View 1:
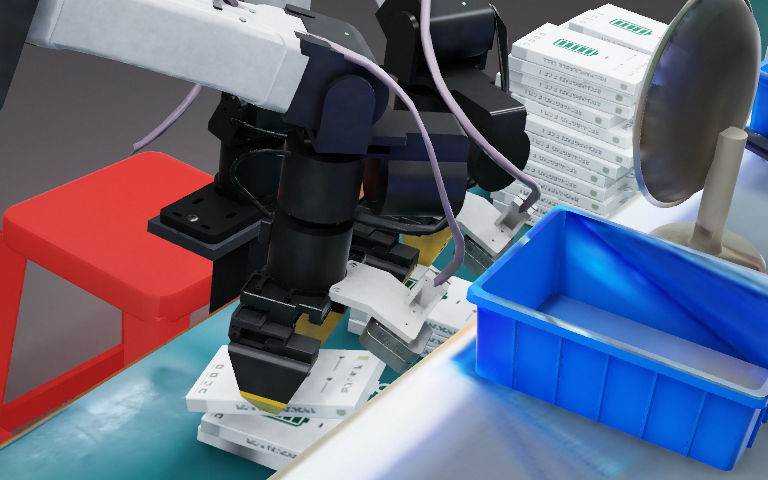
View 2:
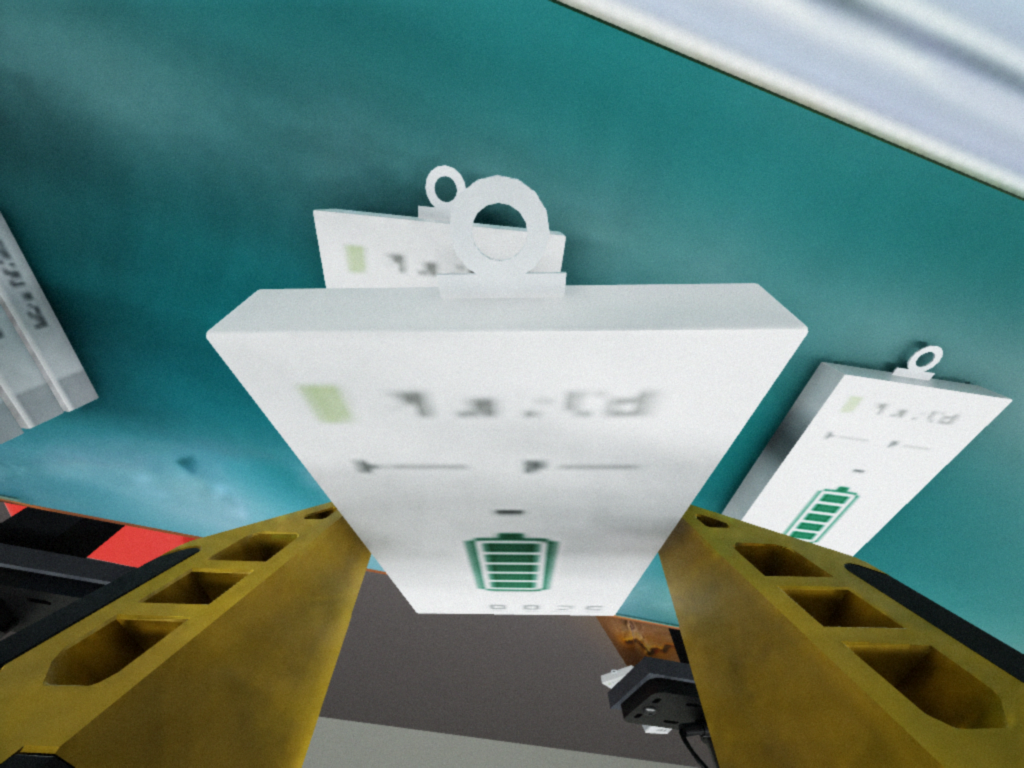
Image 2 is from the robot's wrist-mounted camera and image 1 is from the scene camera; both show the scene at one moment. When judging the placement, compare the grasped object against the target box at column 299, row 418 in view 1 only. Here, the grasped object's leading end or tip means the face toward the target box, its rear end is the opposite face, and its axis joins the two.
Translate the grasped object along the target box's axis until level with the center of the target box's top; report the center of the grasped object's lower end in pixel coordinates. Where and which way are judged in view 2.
(514, 412)

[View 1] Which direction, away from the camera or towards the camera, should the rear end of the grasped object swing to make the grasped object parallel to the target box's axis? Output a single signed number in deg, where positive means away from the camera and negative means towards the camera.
-4

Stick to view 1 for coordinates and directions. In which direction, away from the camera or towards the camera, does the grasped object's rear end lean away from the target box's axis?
Away

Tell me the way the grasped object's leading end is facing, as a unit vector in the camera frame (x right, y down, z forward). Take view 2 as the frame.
[0.02, -0.68, 0.74]

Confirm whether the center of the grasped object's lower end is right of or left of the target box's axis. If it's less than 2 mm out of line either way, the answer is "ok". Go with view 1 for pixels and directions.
Left

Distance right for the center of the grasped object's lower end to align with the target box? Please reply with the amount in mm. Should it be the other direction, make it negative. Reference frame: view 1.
11.3

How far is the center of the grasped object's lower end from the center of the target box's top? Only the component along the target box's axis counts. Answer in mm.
44.7 mm

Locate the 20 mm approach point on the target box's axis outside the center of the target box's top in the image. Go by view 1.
(302, 397)

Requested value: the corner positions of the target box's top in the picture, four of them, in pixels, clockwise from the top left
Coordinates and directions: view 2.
(310, 207), (568, 234), (522, 523), (363, 510)

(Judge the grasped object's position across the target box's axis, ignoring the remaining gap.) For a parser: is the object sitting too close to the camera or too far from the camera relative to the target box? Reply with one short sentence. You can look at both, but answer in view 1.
It is too close to the camera.

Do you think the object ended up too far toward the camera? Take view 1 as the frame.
Yes

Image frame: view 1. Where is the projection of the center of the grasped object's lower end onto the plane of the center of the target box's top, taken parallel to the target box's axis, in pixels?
(283, 437)

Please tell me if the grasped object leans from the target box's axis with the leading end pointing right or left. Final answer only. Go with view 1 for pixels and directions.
Right

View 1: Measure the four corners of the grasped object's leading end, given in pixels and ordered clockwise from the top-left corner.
(224, 359), (386, 365), (357, 420), (187, 412)

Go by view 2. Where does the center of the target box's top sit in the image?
(442, 404)

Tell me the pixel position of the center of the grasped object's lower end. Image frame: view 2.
(512, 499)

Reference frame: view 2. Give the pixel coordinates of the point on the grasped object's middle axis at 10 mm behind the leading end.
(511, 533)

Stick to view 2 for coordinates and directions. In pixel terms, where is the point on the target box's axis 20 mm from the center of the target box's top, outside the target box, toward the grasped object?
(430, 434)

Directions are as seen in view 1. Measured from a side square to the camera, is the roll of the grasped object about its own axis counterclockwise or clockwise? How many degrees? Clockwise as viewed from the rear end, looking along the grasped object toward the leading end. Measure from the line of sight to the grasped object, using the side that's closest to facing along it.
Clockwise, 23°

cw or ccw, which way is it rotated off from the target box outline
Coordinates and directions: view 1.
ccw

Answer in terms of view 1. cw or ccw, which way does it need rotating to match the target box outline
cw

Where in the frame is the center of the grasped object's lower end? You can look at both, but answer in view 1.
(288, 388)

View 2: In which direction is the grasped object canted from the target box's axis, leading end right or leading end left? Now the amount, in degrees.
Left, 3°

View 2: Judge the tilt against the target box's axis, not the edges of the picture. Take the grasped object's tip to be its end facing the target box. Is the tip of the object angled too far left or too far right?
Too far left
